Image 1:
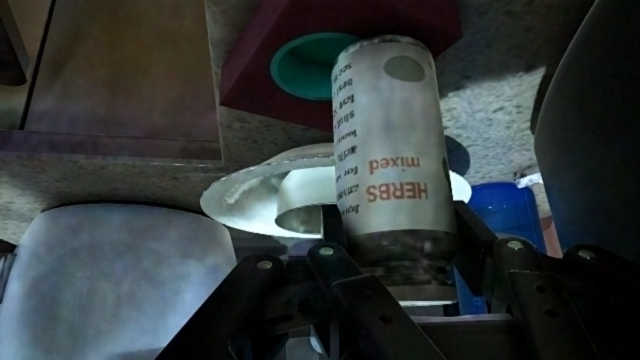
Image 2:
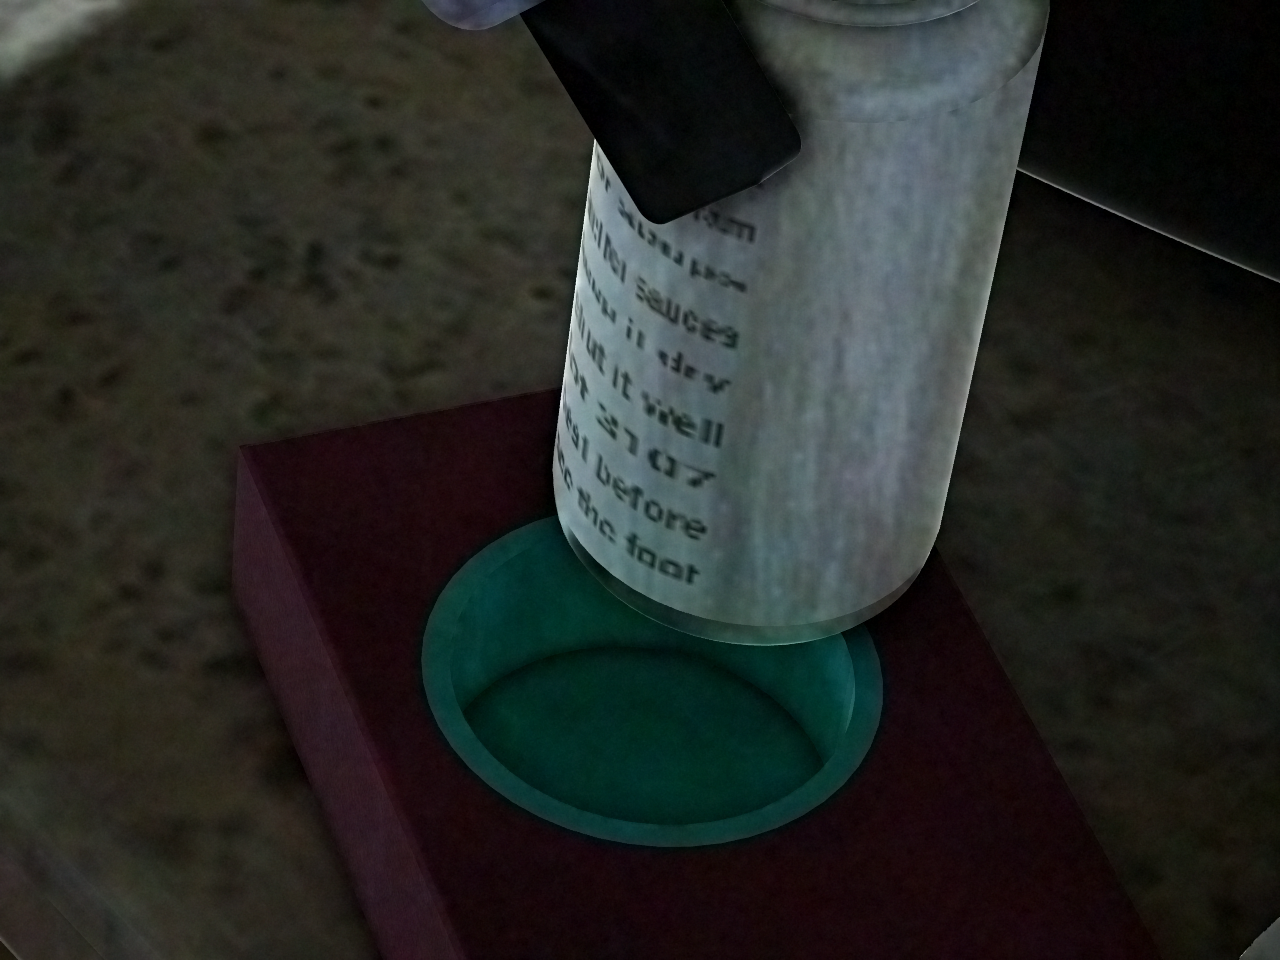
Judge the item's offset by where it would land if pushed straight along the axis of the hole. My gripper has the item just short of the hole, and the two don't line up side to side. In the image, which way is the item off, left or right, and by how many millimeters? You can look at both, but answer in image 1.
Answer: Right, 25 mm
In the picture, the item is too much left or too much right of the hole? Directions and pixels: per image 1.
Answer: Too much right
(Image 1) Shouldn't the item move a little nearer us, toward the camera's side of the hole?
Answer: No
